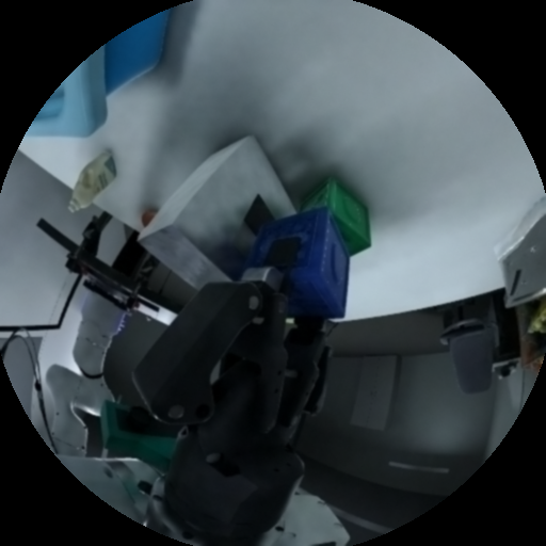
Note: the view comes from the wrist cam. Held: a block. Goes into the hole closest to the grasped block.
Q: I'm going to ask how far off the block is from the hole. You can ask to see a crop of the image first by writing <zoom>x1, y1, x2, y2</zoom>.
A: <zoom>110, 120, 410, 420</zoom>
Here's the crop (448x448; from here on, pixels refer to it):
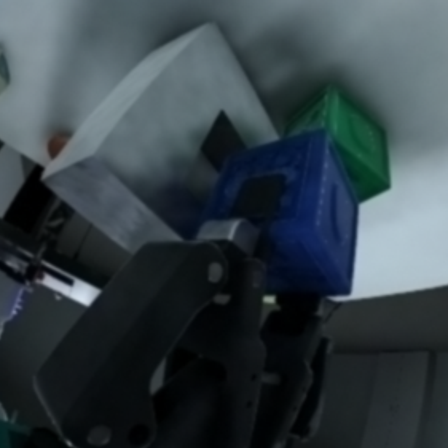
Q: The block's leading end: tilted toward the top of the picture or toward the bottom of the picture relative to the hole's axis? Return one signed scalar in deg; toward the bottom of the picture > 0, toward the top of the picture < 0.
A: +4
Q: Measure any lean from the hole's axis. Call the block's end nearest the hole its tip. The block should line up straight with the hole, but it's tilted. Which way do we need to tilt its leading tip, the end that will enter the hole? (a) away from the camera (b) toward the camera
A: b
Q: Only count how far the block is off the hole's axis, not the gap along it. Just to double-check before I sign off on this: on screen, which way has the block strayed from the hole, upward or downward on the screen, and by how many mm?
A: Downward, 26.7 mm
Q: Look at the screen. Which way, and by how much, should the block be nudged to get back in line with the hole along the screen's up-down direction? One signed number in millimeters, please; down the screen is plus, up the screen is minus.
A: -26.7 mm
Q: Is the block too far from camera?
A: No
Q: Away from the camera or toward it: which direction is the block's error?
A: Toward the camera.
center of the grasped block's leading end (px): (240, 227)
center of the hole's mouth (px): (231, 177)
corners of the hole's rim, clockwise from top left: (222, 107), (263, 174), (240, 247), (182, 182)
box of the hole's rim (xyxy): [182, 107, 263, 247]
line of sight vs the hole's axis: 57 deg
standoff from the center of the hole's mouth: 0.70 cm
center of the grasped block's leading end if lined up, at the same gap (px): (242, 175)
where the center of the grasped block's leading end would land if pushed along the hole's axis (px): (228, 228)
